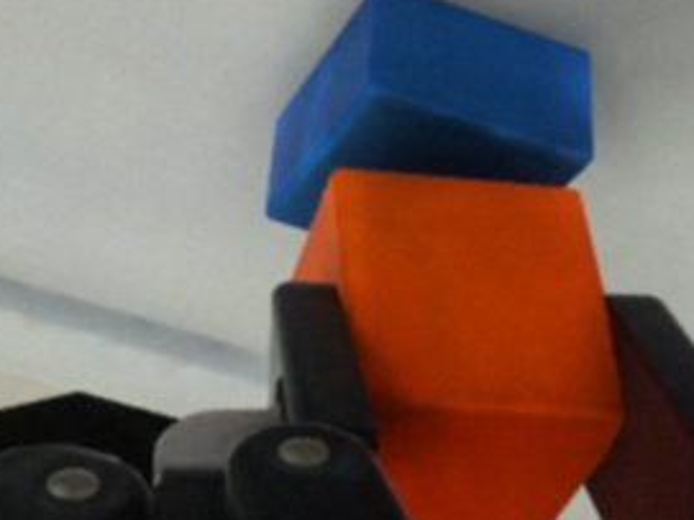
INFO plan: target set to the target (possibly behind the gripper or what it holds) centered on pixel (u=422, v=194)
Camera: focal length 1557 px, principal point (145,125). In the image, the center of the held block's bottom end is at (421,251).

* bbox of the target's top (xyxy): [260, 87, 601, 284]
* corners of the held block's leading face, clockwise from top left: (331,163), (582,184), (499,327), (276,311)
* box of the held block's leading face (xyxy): [276, 163, 582, 327]
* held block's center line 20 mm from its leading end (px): (443,398)
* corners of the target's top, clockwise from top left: (369,87), (601,163), (466,284), (260,221)
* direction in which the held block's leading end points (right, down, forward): [-0.01, -0.76, 0.65]
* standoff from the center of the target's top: 10.3 mm
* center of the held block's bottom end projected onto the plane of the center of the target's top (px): (424,179)
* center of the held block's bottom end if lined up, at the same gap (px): (419,265)
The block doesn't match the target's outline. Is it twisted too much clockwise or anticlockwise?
anticlockwise
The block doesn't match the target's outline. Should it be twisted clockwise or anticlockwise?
clockwise
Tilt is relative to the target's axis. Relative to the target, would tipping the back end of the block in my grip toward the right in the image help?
No
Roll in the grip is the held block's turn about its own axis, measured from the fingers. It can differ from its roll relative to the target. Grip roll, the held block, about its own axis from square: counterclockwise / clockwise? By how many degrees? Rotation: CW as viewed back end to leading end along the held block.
clockwise, 7.5°
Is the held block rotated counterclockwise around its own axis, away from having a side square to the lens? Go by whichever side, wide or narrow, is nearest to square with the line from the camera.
no
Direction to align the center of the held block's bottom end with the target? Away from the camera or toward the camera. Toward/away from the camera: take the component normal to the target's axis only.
away
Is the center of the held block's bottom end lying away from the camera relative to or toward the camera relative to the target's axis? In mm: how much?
toward, 3.3 mm
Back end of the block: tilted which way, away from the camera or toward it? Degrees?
Toward the camera, 3.9°
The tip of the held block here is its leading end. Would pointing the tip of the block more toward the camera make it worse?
No
